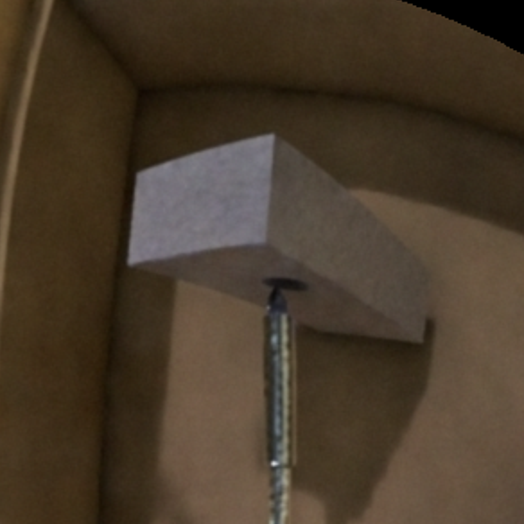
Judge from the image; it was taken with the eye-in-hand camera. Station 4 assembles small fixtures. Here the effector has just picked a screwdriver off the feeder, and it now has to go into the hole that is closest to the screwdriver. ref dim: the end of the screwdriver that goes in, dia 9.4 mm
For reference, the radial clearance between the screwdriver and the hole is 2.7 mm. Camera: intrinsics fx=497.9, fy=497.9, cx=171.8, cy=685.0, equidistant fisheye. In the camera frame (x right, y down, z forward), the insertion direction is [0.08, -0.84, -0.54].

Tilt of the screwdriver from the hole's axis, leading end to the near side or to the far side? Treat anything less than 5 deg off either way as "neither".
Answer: Far side

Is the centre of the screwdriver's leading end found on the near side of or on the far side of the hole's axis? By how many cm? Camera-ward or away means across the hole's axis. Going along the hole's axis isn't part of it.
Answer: Unclear from this view: probably between 0.00 cm and 1.00 cm to the far side. A closer look or another angle would help.

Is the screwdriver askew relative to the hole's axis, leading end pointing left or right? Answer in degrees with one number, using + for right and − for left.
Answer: -7

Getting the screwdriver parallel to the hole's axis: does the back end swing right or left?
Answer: Left

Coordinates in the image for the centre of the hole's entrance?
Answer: [287, 284]

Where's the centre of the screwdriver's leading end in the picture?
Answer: [276, 286]

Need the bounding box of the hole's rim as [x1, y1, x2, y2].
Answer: [261, 277, 312, 290]

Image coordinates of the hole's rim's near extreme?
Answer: [287, 278]

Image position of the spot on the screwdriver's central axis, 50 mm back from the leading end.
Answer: [280, 439]

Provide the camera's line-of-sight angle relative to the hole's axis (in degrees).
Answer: 75 deg

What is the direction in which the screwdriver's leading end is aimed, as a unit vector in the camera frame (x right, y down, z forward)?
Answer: [-0.01, -0.93, -0.37]

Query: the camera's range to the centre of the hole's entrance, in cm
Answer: 16.2 cm

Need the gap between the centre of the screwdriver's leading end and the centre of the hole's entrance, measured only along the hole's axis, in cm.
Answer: 0.03 cm

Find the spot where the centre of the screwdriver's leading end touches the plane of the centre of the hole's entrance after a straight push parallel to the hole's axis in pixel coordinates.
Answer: [276, 285]

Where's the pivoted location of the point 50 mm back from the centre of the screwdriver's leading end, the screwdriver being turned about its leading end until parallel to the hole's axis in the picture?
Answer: [259, 438]
